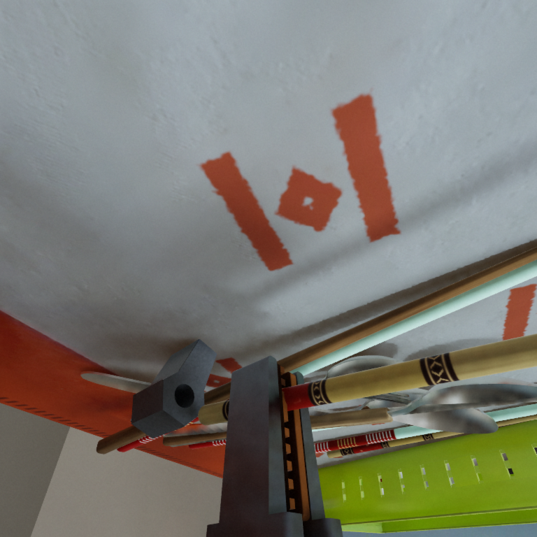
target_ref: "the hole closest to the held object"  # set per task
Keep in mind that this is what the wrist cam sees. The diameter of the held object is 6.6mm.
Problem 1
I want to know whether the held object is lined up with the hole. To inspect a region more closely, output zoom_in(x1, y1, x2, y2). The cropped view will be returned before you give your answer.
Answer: zoom_in(150, 380, 270, 500)
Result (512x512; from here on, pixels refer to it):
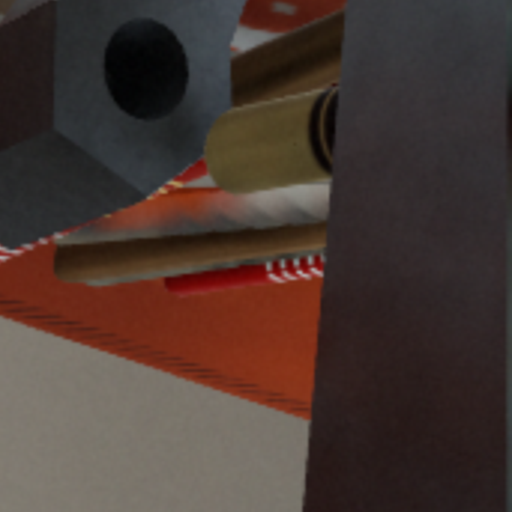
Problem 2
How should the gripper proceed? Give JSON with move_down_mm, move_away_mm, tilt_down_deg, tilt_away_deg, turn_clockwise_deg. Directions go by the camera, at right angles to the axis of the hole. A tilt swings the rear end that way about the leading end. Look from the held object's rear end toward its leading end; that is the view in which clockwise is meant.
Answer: {"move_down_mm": -8.9, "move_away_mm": -2.0, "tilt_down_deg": -7, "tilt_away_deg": -3, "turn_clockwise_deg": 0}
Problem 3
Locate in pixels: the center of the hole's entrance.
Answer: (146, 68)
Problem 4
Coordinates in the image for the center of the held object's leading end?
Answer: (230, 152)
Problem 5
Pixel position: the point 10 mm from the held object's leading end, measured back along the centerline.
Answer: (315, 136)
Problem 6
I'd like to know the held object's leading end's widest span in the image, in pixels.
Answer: 87 px
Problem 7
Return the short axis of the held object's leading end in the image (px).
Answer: 61 px
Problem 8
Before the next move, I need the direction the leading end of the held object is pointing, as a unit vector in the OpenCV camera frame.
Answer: [-0.78, 0.36, 0.52]
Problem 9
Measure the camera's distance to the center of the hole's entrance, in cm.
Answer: 13.4 cm
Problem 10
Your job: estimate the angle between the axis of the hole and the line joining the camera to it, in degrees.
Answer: 37°
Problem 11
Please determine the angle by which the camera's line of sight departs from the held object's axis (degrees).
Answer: 42°
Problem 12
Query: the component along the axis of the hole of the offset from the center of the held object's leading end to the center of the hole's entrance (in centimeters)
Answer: 0.45 cm
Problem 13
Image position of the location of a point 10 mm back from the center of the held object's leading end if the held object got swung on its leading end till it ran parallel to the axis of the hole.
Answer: (307, 123)
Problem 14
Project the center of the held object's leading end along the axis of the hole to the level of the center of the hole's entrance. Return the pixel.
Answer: (197, 165)
